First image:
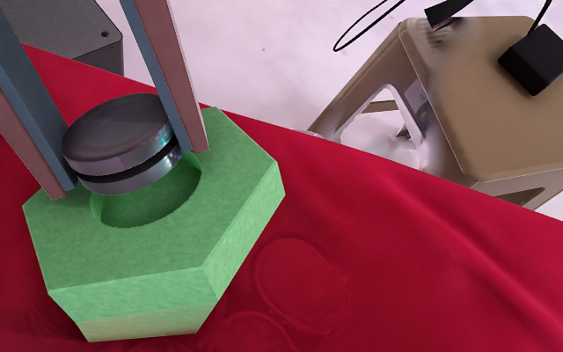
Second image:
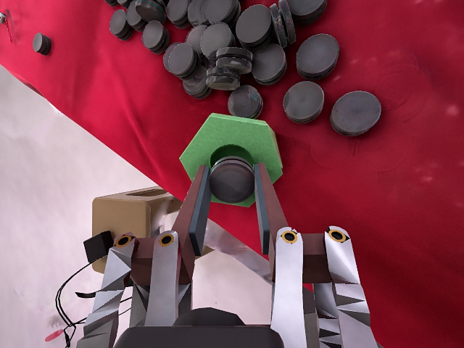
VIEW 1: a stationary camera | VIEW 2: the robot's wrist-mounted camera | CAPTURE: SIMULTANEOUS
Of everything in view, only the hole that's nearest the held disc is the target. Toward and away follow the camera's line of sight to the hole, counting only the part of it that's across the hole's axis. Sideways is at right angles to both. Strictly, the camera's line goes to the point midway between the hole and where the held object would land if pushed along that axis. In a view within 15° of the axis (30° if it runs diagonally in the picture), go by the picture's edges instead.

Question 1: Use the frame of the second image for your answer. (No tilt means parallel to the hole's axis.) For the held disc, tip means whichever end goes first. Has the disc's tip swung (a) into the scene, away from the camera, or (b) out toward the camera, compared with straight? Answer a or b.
b

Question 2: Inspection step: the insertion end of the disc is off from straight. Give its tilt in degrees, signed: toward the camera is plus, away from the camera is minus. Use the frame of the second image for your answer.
2°

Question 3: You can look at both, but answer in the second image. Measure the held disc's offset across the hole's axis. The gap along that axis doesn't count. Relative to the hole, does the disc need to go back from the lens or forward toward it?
Forward toward the lens, 4.9 mm.

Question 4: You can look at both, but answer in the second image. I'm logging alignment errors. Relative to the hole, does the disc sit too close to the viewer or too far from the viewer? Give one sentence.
It sits too far from the viewer.

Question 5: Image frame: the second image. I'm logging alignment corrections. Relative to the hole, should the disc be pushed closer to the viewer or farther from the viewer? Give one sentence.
It should be pushed closer to the viewer.

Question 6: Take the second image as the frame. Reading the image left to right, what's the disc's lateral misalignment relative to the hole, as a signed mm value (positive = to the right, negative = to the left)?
+1.7 mm
